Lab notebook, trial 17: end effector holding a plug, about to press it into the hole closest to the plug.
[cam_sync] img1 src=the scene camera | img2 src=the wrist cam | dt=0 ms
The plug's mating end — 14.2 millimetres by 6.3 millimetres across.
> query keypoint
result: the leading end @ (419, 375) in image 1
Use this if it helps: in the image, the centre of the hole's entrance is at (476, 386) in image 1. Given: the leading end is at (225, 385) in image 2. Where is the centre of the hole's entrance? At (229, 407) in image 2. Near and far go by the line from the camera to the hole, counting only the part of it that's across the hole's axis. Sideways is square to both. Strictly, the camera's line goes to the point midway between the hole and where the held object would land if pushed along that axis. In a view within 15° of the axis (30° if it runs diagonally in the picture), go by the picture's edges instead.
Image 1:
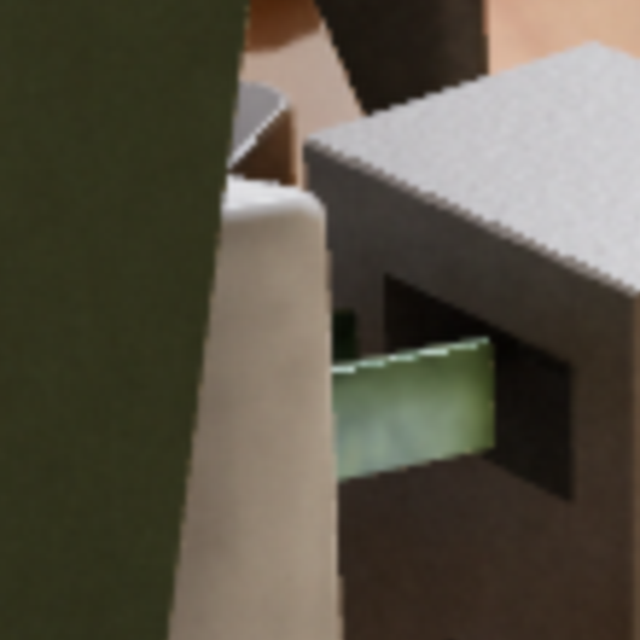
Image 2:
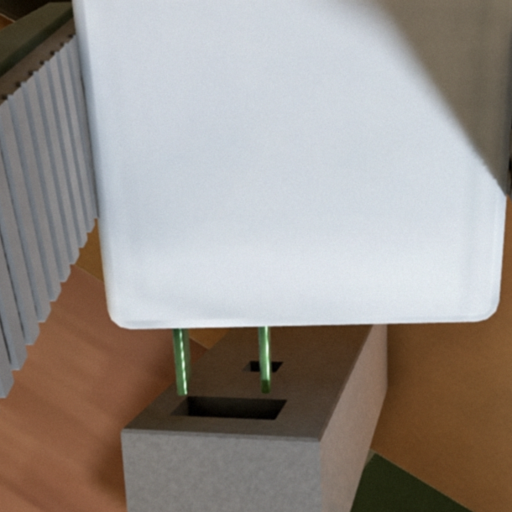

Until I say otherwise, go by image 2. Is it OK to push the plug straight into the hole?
No. Tilt the plug's rear end 8° further from the camera, pivoting on its leading end. Turn it 12° clockwise, as seen from its rear end. Shift the plug 2.0 mm further from the camera. Then push it straight in.
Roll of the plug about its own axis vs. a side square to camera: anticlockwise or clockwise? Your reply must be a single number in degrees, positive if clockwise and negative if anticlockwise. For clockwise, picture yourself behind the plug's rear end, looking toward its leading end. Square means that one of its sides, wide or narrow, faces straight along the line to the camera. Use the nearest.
6
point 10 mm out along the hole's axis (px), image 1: (348, 436)
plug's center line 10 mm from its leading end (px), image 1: (285, 401)
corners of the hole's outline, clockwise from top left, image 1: (383, 271), (572, 365), (573, 506), (386, 405)
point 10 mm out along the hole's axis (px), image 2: (226, 347)
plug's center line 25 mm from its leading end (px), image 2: (216, 231)
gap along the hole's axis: 4.3 mm
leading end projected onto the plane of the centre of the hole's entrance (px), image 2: (227, 411)
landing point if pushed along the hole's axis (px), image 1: (473, 355)
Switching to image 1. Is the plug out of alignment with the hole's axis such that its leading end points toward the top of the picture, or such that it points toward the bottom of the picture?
down
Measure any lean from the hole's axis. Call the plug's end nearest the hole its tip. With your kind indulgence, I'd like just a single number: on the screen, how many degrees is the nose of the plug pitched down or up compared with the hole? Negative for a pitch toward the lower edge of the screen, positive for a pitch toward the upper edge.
-8°
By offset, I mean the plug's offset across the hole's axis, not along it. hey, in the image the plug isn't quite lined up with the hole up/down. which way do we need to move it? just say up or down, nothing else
down
